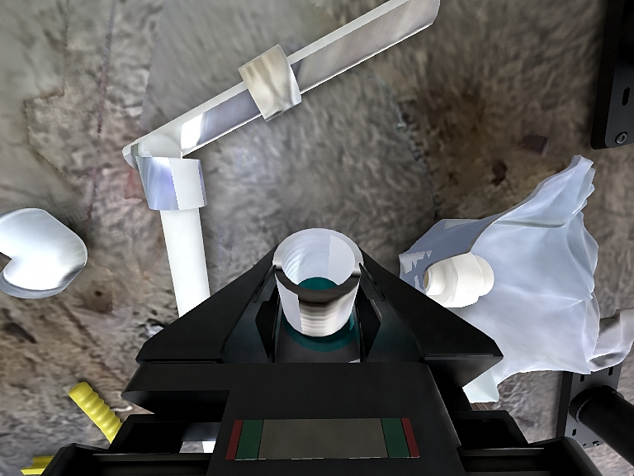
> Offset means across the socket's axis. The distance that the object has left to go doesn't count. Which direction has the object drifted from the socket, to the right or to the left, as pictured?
It has drifted to the left.

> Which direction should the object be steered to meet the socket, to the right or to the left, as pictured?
It should be steered to the right.

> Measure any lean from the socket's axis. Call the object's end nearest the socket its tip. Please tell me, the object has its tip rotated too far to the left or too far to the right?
Too far to the right.

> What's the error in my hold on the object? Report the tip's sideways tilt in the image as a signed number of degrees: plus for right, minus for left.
3°

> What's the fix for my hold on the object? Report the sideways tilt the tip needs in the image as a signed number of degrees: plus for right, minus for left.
-3°
